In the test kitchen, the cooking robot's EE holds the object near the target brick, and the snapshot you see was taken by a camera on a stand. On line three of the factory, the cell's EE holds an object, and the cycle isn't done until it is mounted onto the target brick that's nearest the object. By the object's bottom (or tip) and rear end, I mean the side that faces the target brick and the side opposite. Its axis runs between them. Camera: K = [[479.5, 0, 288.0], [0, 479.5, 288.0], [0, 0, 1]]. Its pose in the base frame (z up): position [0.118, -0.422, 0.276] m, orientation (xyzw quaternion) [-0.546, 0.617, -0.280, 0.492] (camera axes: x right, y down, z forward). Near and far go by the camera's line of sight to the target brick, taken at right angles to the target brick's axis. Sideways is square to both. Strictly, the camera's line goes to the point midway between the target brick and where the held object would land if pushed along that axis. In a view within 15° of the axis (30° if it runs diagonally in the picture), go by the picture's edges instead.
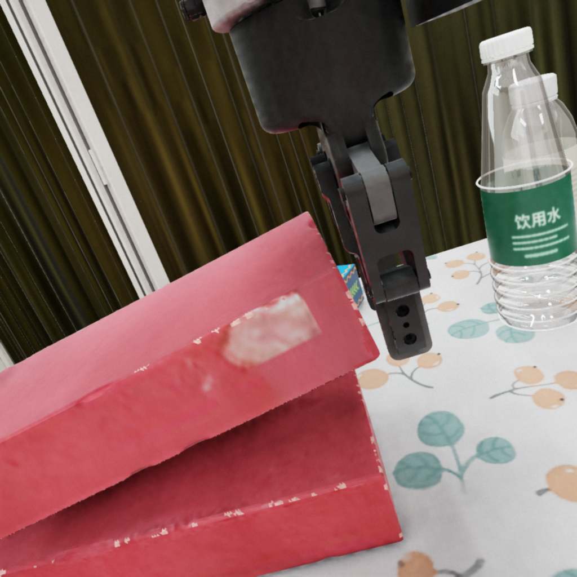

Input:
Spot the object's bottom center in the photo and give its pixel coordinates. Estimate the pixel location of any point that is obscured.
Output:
(174, 397)

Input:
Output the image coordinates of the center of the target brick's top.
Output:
(182, 455)

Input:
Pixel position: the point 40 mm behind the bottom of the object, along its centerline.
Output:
(135, 344)

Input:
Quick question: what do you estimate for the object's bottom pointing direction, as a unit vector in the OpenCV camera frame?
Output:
[0.46, 0.82, 0.35]

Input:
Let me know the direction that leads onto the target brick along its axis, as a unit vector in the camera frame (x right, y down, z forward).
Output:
[0.30, 0.88, 0.36]

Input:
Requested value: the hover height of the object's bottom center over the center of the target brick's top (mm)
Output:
43.9 mm

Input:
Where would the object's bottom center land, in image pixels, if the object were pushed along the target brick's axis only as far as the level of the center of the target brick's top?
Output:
(201, 454)

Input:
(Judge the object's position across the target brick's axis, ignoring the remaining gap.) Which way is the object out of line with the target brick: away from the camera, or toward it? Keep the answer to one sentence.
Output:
It is out of line toward the camera.

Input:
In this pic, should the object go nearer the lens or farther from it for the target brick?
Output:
Farther

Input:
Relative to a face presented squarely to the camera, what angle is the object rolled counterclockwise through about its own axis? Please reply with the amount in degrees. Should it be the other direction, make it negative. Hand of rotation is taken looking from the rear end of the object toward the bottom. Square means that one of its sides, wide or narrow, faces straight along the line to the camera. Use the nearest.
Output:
-26

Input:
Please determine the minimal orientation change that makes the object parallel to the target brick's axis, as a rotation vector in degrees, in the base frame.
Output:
[9, 2, 0]

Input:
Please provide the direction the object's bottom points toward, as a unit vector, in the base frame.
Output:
[0.03, -0.16, -0.99]

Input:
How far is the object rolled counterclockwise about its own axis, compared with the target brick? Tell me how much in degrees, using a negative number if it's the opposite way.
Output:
3

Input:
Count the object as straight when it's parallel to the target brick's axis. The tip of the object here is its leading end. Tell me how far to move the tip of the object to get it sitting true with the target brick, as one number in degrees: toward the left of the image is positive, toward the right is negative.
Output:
9°

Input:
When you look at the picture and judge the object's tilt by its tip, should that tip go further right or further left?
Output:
The tip should go further left.

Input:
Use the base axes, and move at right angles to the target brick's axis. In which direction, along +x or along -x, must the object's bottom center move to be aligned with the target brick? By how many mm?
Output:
+x, 2.5 mm

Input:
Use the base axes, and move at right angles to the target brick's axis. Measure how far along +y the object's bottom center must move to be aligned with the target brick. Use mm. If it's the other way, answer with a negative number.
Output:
14.3

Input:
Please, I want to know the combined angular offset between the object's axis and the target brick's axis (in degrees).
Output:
10 degrees
